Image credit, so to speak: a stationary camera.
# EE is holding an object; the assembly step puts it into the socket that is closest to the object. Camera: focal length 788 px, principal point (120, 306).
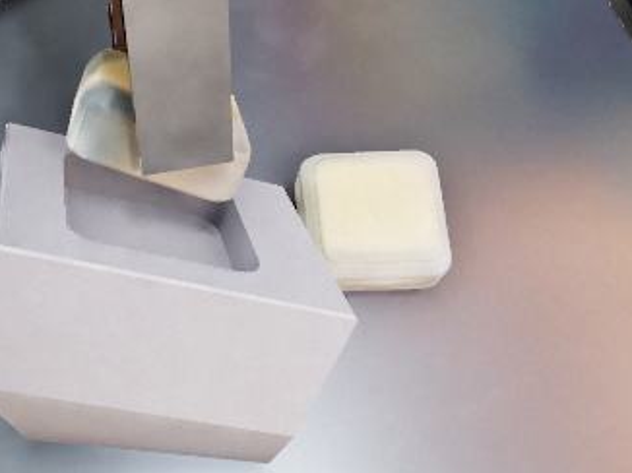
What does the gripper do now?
Swing the object's tail end 3° left, pivoting on its leading end. Twist it 6° counterclockwise, as seen from its tail end. Shift the object 5.1 mm right and 18.9 mm toward the camera. Then guide it straight in.
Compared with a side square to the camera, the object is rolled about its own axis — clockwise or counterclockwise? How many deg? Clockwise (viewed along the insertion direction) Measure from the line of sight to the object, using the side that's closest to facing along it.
9° counterclockwise
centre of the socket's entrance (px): (157, 208)
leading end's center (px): (148, 149)
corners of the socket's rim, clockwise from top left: (61, 148), (227, 186), (267, 277), (66, 236)
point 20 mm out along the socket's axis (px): (192, 106)
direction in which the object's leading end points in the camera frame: [-0.33, 0.80, 0.50]
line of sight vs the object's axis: 71°
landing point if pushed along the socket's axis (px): (144, 162)
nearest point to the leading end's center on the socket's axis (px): (161, 194)
